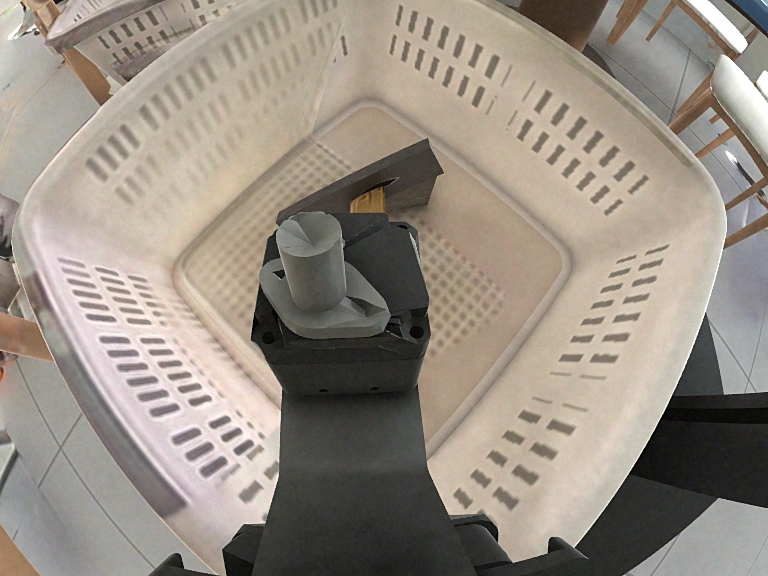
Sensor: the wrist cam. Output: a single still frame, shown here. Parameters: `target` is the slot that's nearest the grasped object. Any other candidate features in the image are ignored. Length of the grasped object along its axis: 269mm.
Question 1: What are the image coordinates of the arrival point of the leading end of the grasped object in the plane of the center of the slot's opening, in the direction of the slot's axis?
[367, 191]
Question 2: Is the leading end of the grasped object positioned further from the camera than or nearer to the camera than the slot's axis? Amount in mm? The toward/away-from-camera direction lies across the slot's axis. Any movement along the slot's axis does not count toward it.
Further, 6 mm
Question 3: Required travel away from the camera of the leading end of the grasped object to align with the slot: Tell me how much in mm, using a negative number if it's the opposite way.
-6
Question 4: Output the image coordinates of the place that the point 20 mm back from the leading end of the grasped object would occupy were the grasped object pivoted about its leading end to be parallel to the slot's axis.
[366, 209]
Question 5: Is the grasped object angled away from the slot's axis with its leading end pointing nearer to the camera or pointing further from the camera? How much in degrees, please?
Further, 2°
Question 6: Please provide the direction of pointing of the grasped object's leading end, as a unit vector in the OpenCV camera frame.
[-0.03, -0.77, 0.64]
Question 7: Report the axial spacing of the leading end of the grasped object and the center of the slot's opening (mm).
3 mm
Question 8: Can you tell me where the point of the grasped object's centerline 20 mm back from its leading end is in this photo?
[366, 208]
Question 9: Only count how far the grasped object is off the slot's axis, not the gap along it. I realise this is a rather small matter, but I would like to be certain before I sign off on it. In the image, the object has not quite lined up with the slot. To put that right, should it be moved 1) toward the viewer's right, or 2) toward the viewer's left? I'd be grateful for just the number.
1
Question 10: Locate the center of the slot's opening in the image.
[378, 186]
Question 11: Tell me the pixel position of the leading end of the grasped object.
[366, 194]
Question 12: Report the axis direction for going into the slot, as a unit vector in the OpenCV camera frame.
[-0.02, -0.80, 0.61]
